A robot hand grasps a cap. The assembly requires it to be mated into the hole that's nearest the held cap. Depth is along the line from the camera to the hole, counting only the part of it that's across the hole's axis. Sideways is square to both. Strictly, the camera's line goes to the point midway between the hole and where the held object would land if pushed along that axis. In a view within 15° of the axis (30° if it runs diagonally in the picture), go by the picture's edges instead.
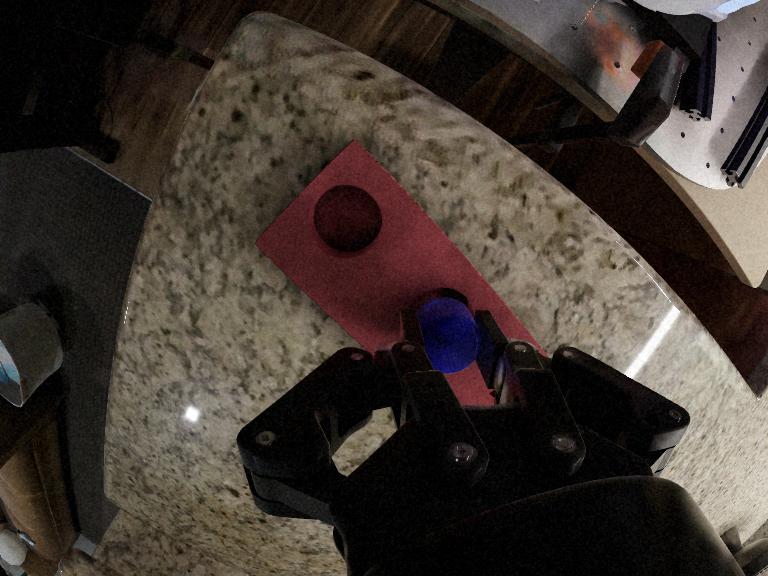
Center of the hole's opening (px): (440, 320)
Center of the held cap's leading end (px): (442, 325)
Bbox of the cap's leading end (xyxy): [411, 297, 472, 352]
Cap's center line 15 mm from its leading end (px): (447, 339)
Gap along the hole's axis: 3.0 mm
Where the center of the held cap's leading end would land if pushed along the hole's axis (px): (441, 323)
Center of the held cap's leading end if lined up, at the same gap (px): (441, 322)

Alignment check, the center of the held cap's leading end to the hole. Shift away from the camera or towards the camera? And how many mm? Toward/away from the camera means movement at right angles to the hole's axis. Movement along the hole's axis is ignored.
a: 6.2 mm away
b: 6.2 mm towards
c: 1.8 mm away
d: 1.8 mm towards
d

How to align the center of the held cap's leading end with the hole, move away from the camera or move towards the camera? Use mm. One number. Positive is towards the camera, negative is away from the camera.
+1.8

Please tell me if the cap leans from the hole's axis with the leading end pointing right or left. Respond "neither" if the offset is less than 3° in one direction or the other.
neither
